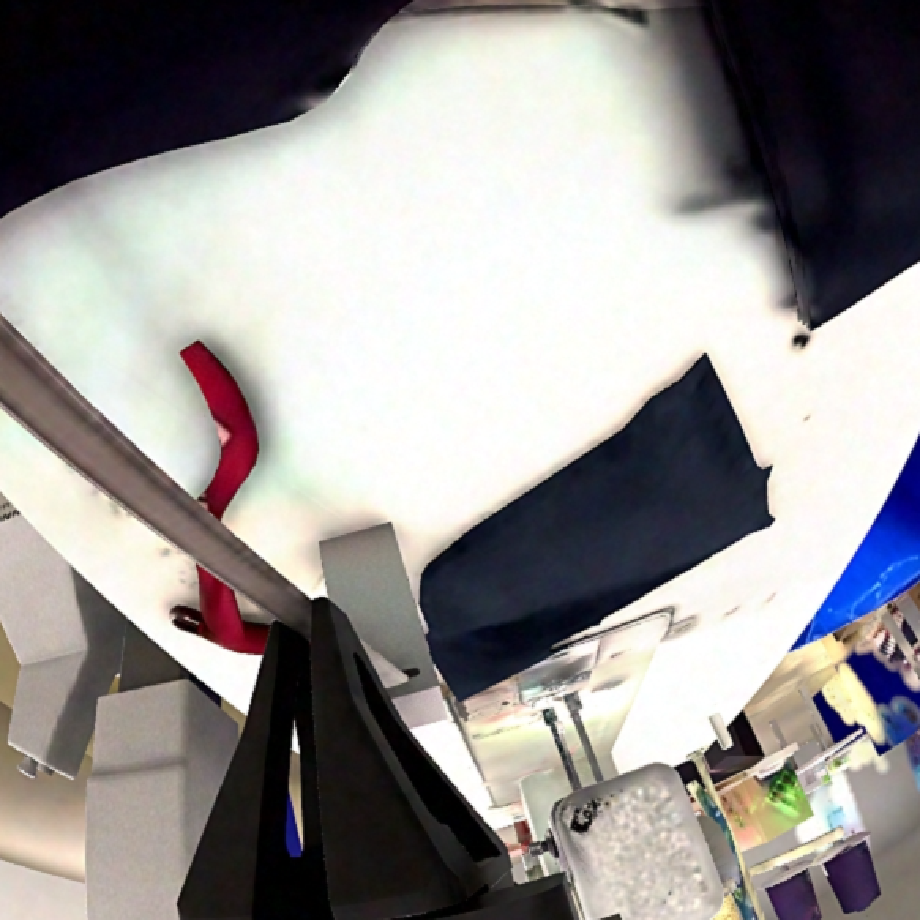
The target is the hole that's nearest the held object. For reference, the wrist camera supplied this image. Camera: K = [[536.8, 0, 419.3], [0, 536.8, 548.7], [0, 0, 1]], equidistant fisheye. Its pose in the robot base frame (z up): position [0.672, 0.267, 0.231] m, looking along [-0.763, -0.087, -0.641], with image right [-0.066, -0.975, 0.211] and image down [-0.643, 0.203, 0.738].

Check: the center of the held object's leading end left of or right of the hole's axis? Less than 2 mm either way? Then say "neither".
Left

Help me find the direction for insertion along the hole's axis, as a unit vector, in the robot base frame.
[-1.00, -0.06, 0.00]

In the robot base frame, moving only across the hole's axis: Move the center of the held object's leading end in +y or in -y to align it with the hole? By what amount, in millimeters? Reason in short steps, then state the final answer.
Move right ≈ 4.2 mm, along [0.06, -0.99, -0.12]
Move away from the camera ≈ 8.4 mm, along [-0.01, 0.12, -0.99]
y: 4.2 × -0.99 + 8.4 × 0.12 = -3.2 mm
Answer: 3.2 mm -y

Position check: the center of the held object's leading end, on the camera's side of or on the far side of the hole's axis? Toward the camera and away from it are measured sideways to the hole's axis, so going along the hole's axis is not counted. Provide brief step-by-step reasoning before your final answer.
Leading end at [395, 683], hole at [403, 674]
Gap along the axis ≈ 12.0 mm
Pushed straight in, it lands at [400, 695]
Its miss has a component of 18.8 px towards the camera
Scale that way ≈ 2.25 px/mm
Offset = 18.8 / 2.25 = 8.4 mm
Answer: Camera's side

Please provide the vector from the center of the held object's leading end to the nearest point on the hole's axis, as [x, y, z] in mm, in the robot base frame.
[0.2, -3.1, -8.8]

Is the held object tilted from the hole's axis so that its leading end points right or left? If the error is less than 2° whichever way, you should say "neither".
Right

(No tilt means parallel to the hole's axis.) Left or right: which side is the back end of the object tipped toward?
Left

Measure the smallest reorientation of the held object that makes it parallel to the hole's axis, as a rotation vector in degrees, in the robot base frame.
[-1, 9, -11]

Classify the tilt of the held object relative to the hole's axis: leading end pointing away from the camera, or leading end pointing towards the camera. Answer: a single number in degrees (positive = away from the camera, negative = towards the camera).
+8

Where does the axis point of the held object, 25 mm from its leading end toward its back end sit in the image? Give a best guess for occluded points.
[371, 666]

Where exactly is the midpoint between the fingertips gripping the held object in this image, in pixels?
[308, 614]

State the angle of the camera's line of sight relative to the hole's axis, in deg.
27

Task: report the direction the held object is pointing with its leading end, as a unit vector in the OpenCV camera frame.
[0.28, 0.45, 0.85]

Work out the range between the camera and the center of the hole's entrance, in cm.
21.6 cm

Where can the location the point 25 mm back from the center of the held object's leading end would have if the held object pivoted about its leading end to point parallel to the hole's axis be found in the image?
[383, 651]

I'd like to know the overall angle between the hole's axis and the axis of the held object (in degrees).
15
